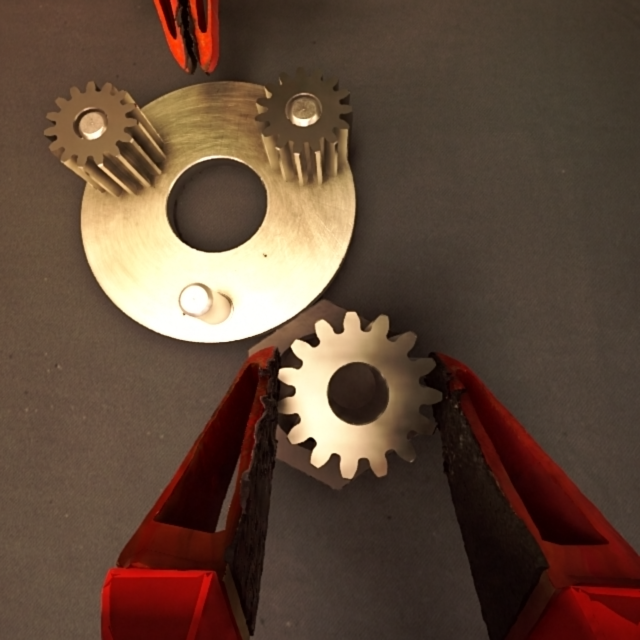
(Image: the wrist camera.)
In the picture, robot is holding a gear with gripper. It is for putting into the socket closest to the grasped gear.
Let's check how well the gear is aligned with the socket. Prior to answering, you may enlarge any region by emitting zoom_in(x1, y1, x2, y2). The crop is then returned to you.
zoom_in(200, 260, 500, 560)
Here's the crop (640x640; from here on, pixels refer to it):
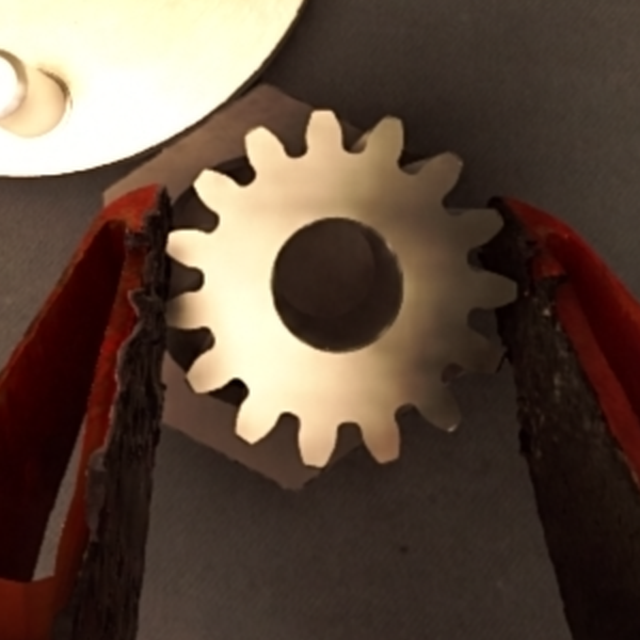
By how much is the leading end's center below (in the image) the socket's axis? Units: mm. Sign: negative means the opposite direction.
-3
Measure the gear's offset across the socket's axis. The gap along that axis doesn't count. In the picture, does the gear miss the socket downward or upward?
It misses upward in the picture.
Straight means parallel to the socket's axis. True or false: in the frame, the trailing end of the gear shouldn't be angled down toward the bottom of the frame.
True
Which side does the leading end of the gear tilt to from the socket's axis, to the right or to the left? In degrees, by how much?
0 degrees
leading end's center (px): (324, 266)
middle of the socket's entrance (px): (278, 279)
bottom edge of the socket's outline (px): (279, 416)
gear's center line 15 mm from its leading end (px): (330, 276)
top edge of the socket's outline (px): (277, 148)
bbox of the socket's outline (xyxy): [149, 149, 410, 414]
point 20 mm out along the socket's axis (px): (277, 286)
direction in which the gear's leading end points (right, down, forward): [0.04, 0.10, 0.99]
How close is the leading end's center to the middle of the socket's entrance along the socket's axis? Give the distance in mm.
Can't tell exactly when looking along the axis: about 8 to 21 mm. A look from the side would help.
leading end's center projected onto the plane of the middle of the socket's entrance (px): (320, 263)
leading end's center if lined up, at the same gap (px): (277, 283)
